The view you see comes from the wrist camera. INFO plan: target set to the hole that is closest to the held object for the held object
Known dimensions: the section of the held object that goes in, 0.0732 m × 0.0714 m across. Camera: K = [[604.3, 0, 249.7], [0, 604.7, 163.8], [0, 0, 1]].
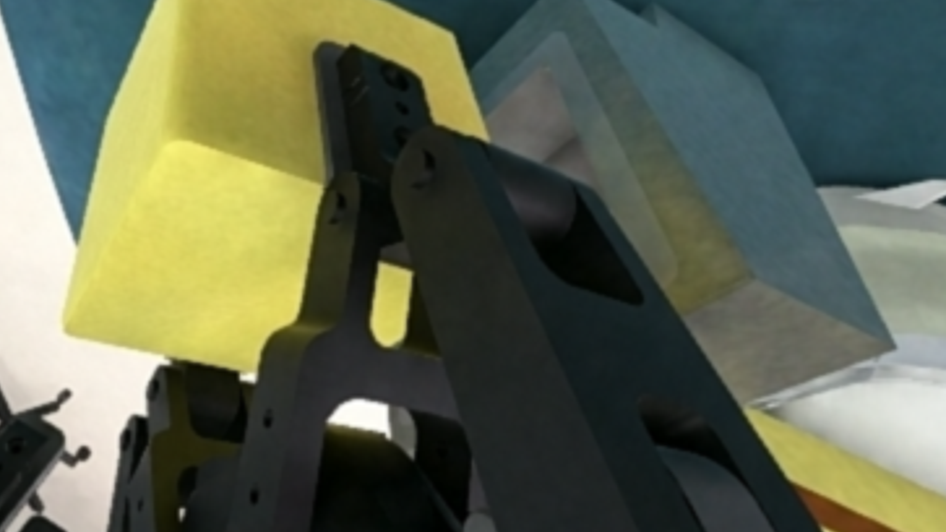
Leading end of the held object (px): [392, 212]
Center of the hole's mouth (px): [480, 225]
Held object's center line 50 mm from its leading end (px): [220, 150]
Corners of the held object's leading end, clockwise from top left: [455, 32], [541, 252], [328, 391], [311, 190]
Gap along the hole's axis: 33 mm
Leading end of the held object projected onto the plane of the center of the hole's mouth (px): [489, 254]
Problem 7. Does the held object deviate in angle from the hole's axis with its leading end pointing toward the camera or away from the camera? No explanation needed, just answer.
Away
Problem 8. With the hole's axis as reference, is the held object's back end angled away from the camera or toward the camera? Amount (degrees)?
Toward, 4 degrees
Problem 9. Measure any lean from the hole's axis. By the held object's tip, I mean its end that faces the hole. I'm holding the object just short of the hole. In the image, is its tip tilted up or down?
Up
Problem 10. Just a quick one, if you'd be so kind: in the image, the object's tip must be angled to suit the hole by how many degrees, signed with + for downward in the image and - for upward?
+3°
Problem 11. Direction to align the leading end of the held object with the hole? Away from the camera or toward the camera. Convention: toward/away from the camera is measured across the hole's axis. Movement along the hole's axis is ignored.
Away
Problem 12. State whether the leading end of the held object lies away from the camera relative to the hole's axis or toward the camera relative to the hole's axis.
Toward
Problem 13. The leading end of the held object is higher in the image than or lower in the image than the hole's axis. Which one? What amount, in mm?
Lower, 7 mm
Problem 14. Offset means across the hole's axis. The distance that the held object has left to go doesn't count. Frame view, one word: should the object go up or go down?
up
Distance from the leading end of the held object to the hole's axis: 11 mm
